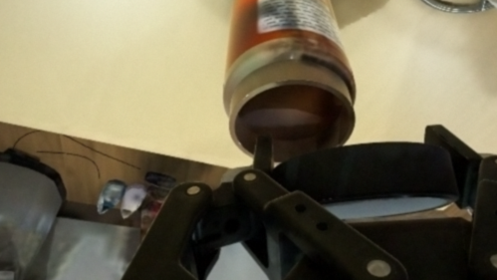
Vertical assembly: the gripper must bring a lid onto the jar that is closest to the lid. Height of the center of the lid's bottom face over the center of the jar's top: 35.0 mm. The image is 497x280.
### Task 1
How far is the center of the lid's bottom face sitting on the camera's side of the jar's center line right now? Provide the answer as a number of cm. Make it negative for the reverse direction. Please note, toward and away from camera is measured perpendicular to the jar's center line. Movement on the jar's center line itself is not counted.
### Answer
0.63
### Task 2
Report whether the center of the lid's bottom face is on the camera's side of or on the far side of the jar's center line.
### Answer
camera's side
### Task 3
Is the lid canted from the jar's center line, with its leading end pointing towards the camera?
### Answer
yes
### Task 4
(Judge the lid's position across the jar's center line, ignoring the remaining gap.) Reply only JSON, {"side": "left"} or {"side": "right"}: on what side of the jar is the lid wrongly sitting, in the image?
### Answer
{"side": "right"}
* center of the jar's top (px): (292,128)
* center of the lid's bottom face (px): (356,168)
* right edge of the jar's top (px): (356,118)
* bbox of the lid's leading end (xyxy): [270, 141, 449, 186]
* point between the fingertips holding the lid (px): (344,140)
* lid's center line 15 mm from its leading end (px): (361,204)
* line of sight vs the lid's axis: 77°
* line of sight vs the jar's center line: 48°
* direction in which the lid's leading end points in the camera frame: [-0.06, -0.92, 0.38]
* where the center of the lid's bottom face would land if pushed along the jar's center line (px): (342,111)
